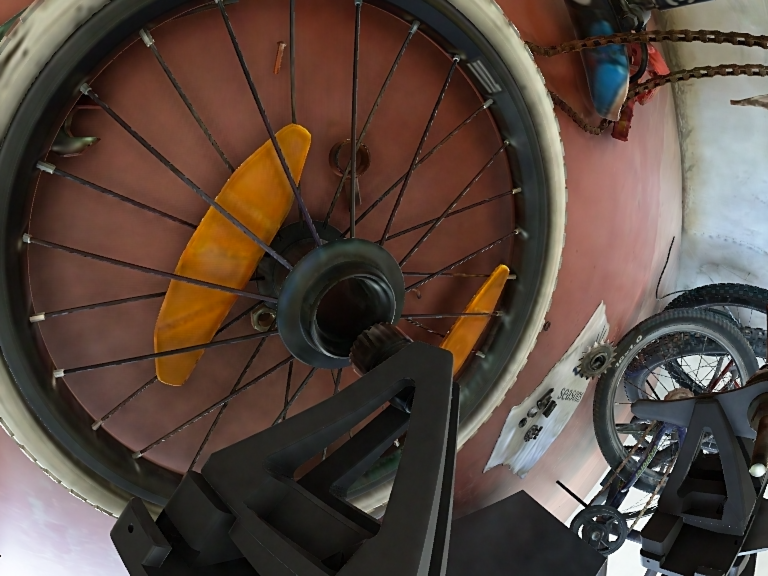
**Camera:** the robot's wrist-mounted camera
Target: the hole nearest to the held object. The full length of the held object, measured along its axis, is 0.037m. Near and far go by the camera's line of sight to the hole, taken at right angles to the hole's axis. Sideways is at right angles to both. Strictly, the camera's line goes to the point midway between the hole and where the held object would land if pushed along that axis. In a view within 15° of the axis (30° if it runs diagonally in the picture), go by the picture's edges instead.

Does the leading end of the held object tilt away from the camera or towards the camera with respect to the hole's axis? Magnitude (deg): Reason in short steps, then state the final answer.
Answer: If it were straight, the held object would be seen about 42° from end-on
It's seen about 53° from end-on
Its back end leans 53 - 42 = 11° away from the camera, so its leading end points towards the camera
Answer: 11° towards

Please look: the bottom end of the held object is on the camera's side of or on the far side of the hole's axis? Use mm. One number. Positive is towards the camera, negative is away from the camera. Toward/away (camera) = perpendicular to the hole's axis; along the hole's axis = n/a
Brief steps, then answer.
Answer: Leading end at [372, 345], hole at [355, 317]
Gap along the axis ≈ 8.1 mm
Pushed straight in, it lands at [362, 336]
Its miss has a component of 18.2 px away from the camera
Scale that way ≈ 1.96 px/mm
Offset = 18.2 / 1.96 = 9.3 mm
Answer: -9.3
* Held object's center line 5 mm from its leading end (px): [379, 352]
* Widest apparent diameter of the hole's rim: 86 px
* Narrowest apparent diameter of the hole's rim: 70 px
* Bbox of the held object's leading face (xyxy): [347, 320, 394, 368]
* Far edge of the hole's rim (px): [378, 339]
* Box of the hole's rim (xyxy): [314, 275, 392, 355]
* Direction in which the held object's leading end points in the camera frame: [-0.60, -0.45, 0.66]
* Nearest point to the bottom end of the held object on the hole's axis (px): [364, 325]
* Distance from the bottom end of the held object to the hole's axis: 9.9 mm
